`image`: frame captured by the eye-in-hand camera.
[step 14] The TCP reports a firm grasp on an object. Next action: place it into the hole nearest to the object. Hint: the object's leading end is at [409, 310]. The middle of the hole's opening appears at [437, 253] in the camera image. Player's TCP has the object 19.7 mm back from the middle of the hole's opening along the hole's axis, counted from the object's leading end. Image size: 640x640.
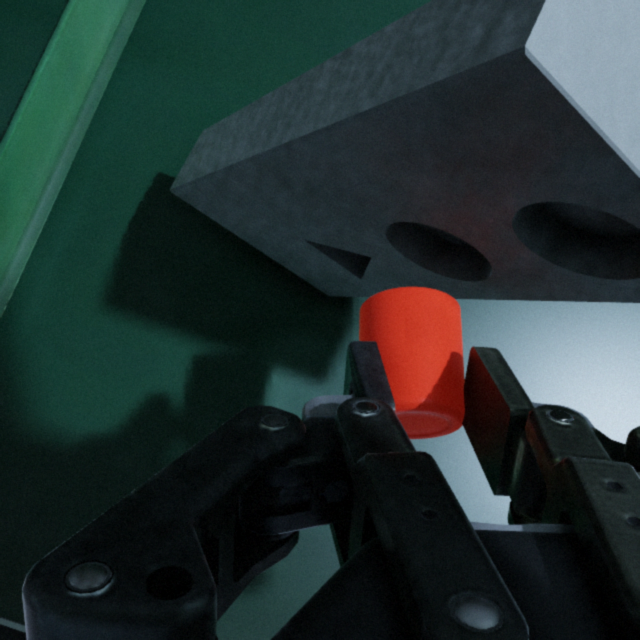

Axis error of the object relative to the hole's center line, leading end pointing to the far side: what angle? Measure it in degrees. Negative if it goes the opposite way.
14
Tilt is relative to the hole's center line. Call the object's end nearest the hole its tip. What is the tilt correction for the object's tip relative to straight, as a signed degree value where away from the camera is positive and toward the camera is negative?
-14°
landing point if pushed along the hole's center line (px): [435, 253]
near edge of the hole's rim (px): [447, 232]
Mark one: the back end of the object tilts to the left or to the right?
right
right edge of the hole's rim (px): [490, 276]
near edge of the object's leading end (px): [415, 285]
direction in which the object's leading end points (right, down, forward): [0.04, -0.89, 0.45]
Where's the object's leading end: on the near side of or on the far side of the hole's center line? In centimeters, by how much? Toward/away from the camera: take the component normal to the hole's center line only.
far side, 0.06 cm
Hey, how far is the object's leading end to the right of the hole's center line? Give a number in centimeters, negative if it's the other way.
-0.05
